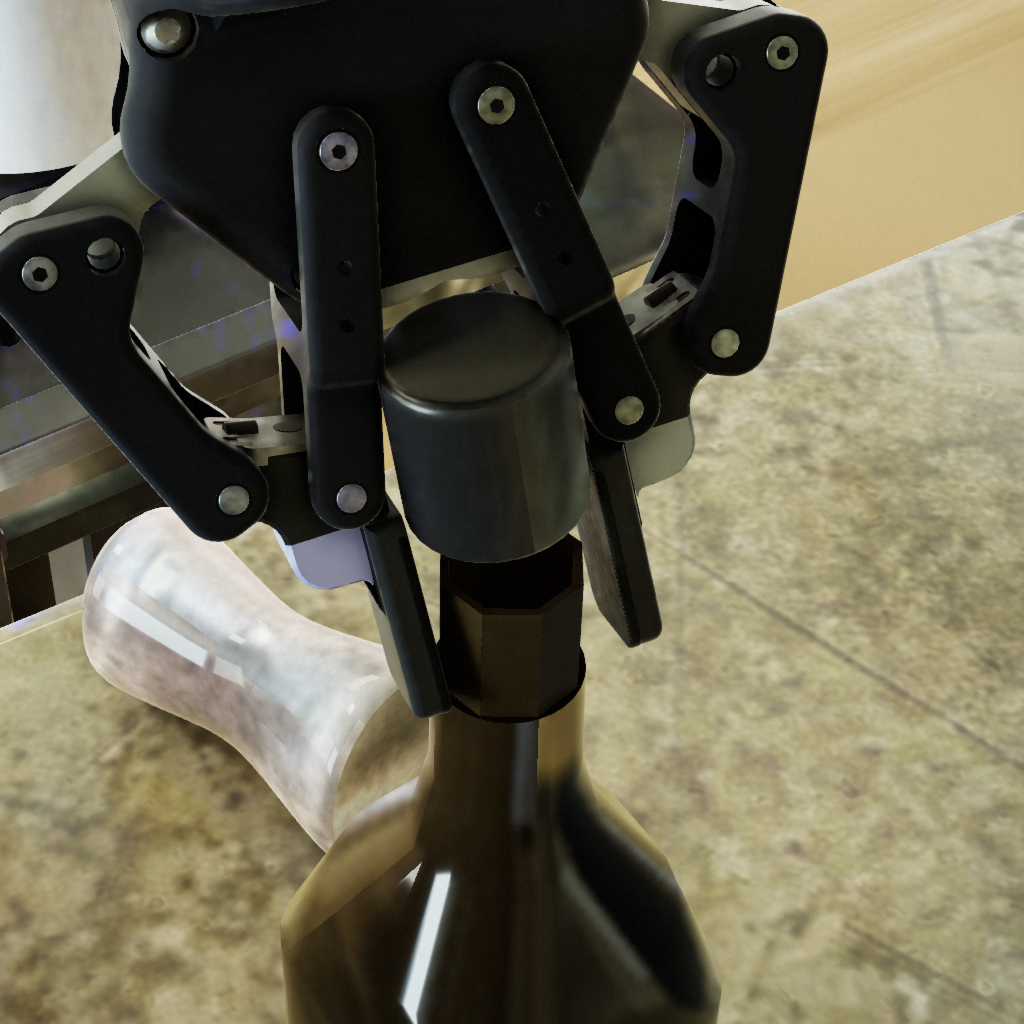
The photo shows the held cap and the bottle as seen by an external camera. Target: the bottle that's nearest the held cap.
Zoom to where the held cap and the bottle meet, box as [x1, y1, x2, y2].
[300, 280, 720, 700]
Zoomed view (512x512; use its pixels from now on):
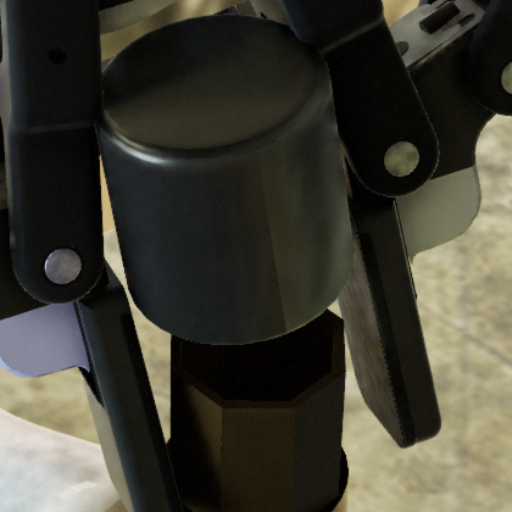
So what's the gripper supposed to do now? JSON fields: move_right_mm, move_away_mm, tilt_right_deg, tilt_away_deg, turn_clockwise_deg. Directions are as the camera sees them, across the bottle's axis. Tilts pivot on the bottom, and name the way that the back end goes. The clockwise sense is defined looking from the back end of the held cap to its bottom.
{"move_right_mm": 2.5, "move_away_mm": -2.9, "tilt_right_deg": 8, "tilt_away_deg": -2, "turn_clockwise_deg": 0}
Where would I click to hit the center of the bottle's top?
(258, 344)
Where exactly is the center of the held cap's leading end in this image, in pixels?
(241, 272)
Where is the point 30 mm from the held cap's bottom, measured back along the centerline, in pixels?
(211, 99)
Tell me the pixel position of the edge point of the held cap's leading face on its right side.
(355, 263)
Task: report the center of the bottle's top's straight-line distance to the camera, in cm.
41.4 cm
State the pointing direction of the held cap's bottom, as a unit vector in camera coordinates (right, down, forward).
[0.12, 0.74, 0.66]
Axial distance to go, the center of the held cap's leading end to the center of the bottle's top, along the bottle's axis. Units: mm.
11 mm
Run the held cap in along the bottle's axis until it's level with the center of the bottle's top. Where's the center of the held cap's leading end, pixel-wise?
(240, 329)
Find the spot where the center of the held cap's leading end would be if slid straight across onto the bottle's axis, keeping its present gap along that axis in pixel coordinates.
(259, 288)
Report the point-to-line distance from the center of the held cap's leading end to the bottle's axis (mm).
4 mm
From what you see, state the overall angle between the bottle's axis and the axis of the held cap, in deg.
9 deg
